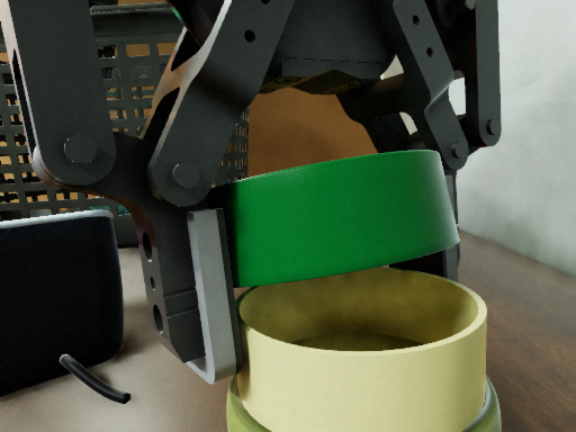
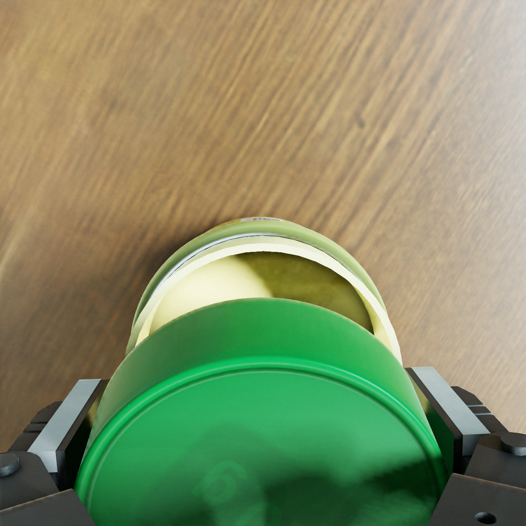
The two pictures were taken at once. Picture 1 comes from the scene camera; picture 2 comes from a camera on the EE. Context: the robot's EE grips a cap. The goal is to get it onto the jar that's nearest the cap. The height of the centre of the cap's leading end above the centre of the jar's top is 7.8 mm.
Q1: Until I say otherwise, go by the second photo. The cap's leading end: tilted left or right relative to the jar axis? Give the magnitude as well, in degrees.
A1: 0°
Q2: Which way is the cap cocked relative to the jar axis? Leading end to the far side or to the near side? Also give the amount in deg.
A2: near side, 12°
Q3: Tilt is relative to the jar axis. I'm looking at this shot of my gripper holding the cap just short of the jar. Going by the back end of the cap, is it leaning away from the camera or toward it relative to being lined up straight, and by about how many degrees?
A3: Away from the camera, 12°
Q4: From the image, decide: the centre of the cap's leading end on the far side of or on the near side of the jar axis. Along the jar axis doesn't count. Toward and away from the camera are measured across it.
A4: far side
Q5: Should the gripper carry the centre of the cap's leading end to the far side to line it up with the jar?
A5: no
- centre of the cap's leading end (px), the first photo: [327, 260]
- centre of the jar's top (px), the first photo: [354, 299]
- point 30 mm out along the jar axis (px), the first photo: [350, 180]
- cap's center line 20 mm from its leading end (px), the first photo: [314, 188]
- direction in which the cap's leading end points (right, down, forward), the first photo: [0.18, 0.98, -0.02]
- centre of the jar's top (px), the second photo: [263, 382]
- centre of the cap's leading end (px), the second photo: [260, 449]
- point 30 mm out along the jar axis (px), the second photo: [266, 437]
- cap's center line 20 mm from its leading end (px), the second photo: [263, 517]
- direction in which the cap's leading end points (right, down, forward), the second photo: [-0.03, -0.33, 0.94]
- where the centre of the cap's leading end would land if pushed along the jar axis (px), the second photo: [259, 434]
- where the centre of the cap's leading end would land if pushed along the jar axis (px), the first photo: [328, 287]
